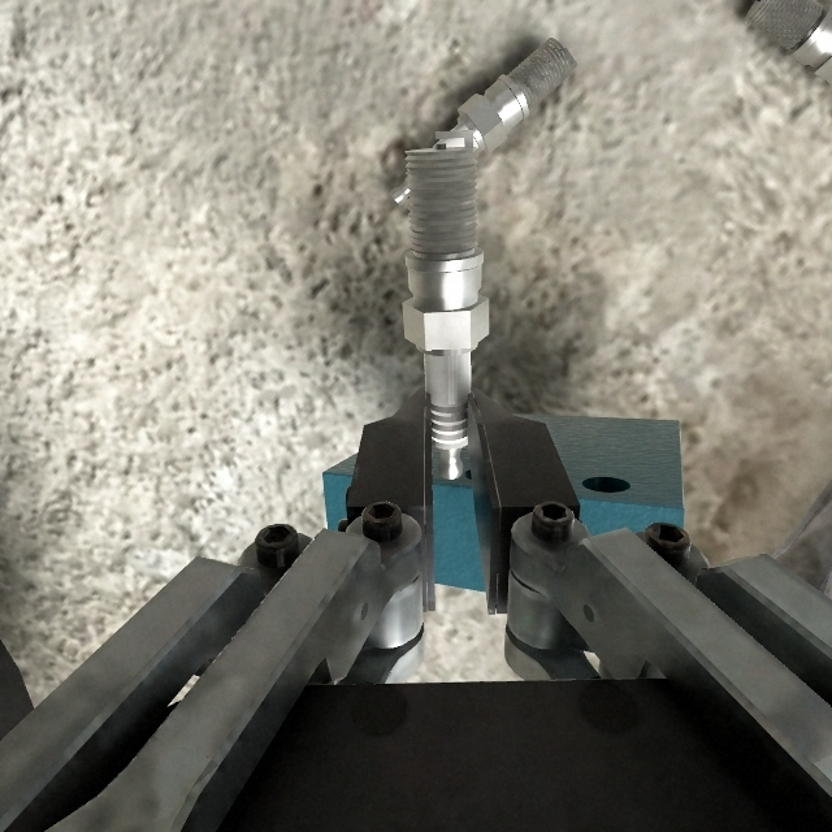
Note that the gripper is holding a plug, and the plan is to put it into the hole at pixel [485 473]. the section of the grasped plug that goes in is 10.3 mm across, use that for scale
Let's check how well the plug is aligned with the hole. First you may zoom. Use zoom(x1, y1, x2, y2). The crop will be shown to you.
zoom(310, 240, 570, 500)
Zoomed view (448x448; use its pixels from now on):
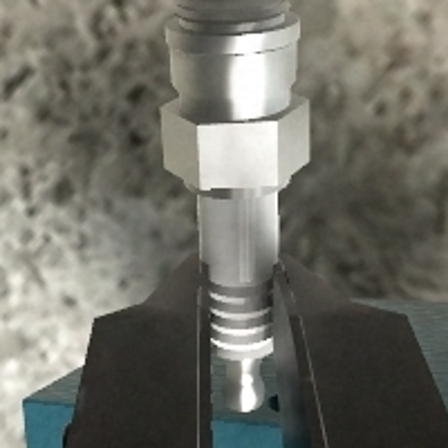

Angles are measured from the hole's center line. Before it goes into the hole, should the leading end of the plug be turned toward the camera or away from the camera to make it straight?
toward

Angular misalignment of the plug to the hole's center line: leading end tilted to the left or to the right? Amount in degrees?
Left, 1°

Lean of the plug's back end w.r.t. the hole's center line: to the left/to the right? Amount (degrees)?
Right, 1°

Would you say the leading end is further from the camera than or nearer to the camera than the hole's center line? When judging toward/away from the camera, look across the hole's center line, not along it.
Nearer

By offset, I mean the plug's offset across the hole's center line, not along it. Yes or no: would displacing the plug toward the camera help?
No

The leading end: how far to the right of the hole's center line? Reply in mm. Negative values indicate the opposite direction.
-8.7

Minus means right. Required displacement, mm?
-8.7 mm
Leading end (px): x=243, y=400
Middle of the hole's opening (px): x=302, y=402
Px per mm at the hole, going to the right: 6.6
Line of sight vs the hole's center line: 71°
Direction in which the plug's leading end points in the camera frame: [0.06, 0.88, 0.47]
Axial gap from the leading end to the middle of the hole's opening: 3.2 mm
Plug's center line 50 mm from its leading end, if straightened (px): x=228, y=43
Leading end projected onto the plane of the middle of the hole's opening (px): x=244, y=421
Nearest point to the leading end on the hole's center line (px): x=302, y=382
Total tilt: 15°
